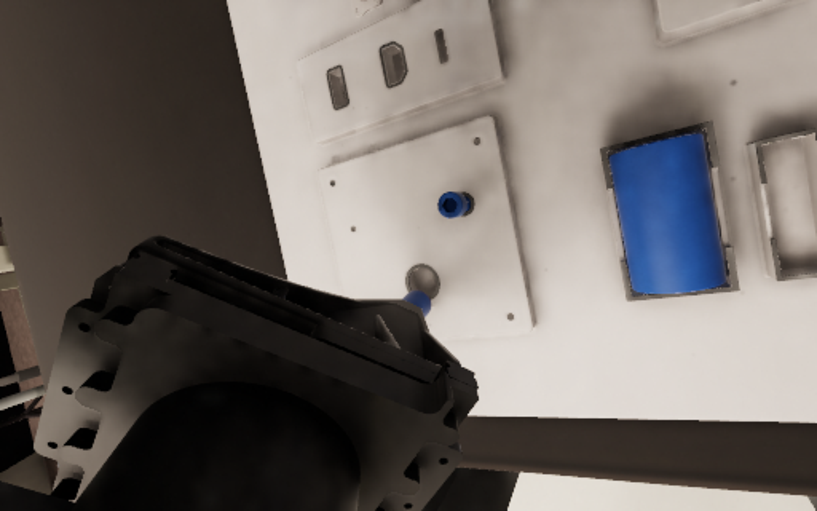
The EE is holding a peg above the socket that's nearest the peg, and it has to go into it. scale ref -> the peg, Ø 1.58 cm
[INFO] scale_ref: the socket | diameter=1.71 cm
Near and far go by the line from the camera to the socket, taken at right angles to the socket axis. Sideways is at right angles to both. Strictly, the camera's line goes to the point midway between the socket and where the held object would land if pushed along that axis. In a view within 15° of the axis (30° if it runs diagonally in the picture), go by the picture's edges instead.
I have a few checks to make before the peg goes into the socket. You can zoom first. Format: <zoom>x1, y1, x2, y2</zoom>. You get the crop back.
<zoom>340, 210, 500, 370</zoom>
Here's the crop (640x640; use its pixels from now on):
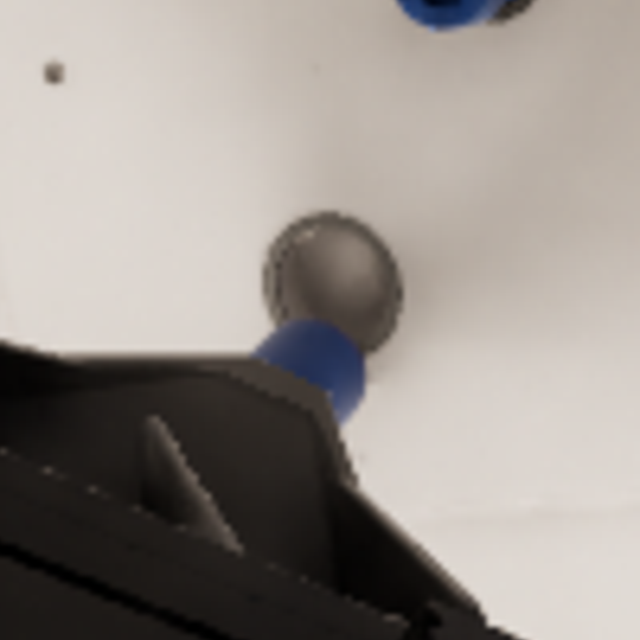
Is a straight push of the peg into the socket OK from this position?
Not yet. Swing the peg's tail end 7 deg up in the image and 4 deg farther from the camera, pivoting on its leading end. Move the peg 9 mm up in the image and 6 mm closer to the camera. Then push it straight in.
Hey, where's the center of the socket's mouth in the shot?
(331, 289)
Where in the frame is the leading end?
(312, 372)
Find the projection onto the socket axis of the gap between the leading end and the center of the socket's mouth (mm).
6
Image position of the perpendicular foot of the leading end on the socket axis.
(313, 297)
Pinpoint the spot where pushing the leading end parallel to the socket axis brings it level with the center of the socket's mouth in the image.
(329, 362)
